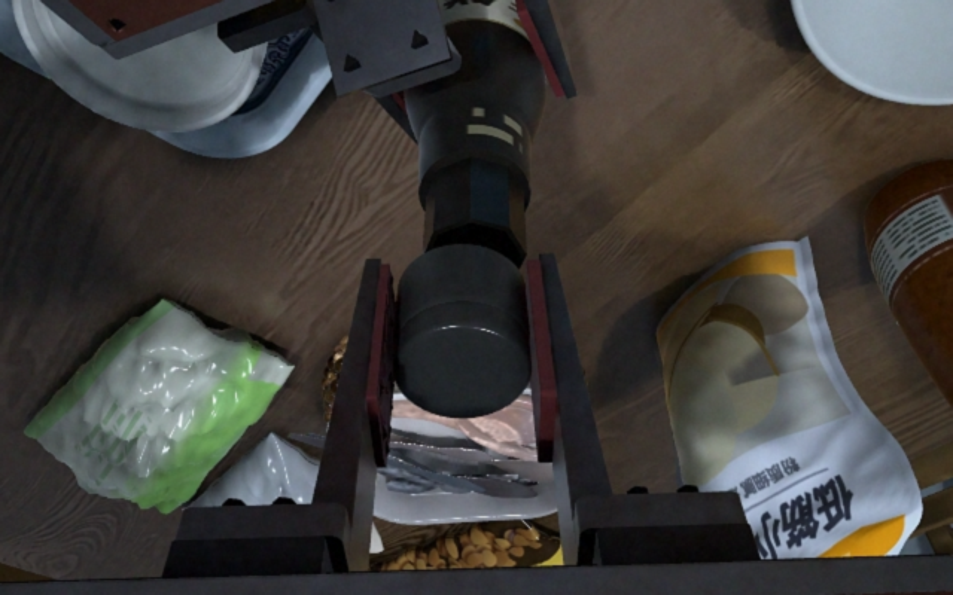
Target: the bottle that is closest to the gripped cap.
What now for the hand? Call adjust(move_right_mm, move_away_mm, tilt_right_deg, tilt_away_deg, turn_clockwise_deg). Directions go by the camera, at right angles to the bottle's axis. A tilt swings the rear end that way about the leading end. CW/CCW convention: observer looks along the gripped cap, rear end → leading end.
adjust(2.8, -3.0, -1, 7, 0)

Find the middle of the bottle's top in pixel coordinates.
[474, 257]

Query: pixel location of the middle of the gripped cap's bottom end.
[461, 296]

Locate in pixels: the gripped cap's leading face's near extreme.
[462, 244]

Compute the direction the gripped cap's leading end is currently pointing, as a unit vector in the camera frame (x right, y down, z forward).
[-0.02, -0.64, 0.76]

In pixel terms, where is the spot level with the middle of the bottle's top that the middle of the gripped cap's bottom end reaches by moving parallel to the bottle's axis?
[462, 266]
